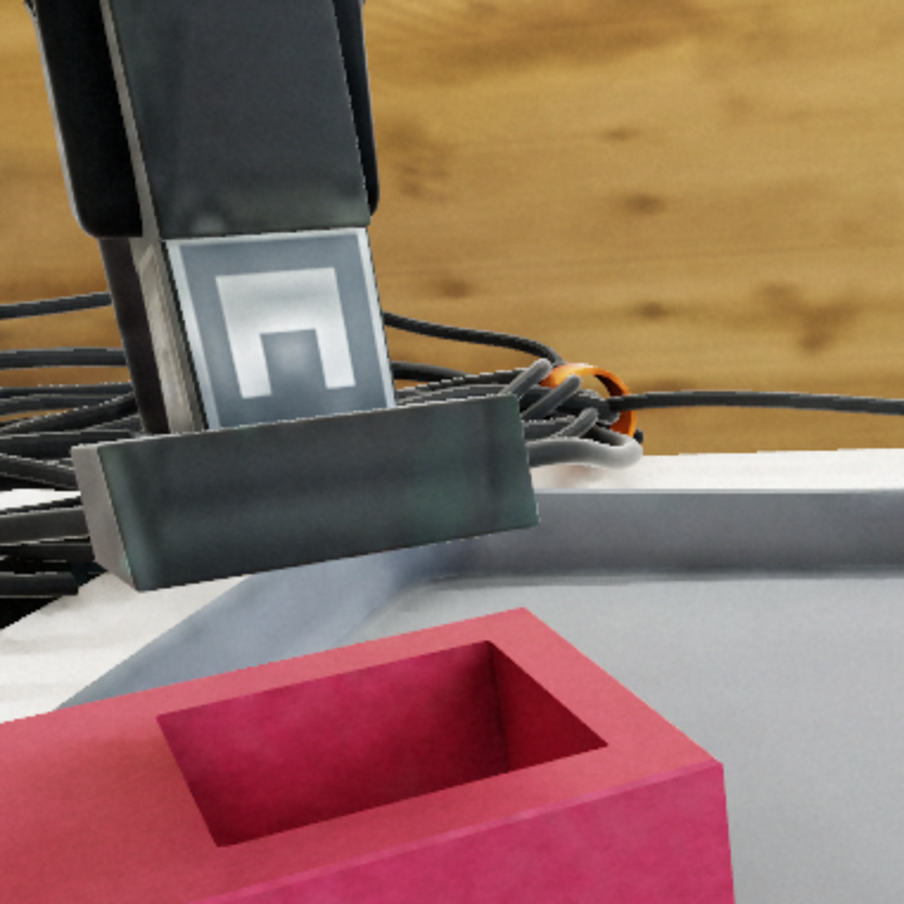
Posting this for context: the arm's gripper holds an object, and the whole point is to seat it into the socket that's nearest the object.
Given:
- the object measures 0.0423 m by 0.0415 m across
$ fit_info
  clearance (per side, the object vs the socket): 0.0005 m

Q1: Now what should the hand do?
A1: Swing the object's tail end 10° nearer to the camera, pivoting on its bottom. Shift the object 3 mm to the right and 4 mm nearer to the camera. Then slide it straight in.
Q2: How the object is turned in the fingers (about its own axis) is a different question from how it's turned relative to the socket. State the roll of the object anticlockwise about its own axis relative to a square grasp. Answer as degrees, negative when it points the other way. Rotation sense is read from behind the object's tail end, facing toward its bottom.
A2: 1
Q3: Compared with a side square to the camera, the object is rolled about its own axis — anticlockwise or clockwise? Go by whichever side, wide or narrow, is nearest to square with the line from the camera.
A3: anticlockwise
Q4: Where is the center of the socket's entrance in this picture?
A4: (370, 730)
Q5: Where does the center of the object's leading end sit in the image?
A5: (306, 548)
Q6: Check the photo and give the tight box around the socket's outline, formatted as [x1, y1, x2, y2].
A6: [156, 639, 609, 852]
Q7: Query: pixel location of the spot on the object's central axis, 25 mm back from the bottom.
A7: (261, 318)
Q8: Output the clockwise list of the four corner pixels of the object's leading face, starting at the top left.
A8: (98, 566), (441, 513), (541, 528), (121, 597)
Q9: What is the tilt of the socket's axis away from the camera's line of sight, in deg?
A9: 68
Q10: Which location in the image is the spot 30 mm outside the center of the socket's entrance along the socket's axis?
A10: (320, 475)
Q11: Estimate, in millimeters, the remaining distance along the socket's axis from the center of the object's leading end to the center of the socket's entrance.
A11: 21 mm
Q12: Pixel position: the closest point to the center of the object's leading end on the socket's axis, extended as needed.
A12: (335, 554)
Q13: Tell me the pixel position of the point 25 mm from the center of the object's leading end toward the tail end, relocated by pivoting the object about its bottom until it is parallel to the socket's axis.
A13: (259, 319)
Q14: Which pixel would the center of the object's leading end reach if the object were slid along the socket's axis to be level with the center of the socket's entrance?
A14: (341, 721)
